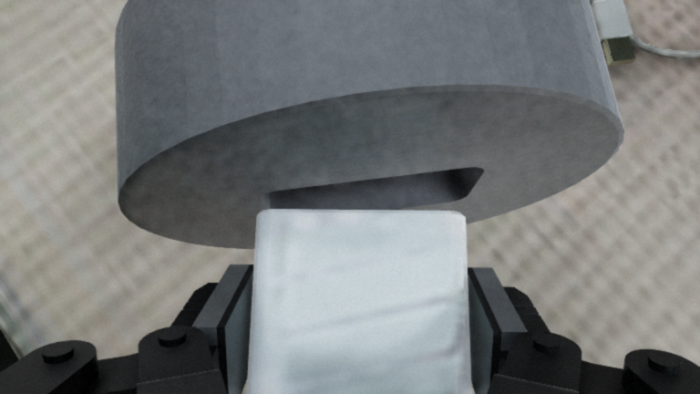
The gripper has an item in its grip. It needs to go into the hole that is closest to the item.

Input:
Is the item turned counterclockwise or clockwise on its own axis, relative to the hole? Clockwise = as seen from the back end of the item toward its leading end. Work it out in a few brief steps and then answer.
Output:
Across its leading end, its midline runs from (263, 219) to (460, 221)
Matched to the hole, that would run from (262, 218) to (459, 222)
So it's rolled about 2° counterclockwise
Answer: counterclockwise
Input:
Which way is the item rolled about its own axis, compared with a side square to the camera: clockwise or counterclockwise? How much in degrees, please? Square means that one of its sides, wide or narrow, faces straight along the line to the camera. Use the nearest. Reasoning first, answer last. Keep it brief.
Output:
Across its leading end, its midline runs from (263, 219) to (460, 221)
Square to the camera, that would run from (262, 219) to (459, 221)
So it's rolled about 1° counterclockwise
Answer: counterclockwise, 1 degree
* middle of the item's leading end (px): (361, 220)
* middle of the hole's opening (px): (371, 197)
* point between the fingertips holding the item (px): (360, 306)
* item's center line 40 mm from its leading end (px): (359, 378)
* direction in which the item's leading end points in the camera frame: [0.02, -0.97, 0.26]
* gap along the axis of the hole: 6.8 mm
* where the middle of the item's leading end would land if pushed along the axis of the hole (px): (357, 196)
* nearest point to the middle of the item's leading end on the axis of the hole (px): (375, 221)
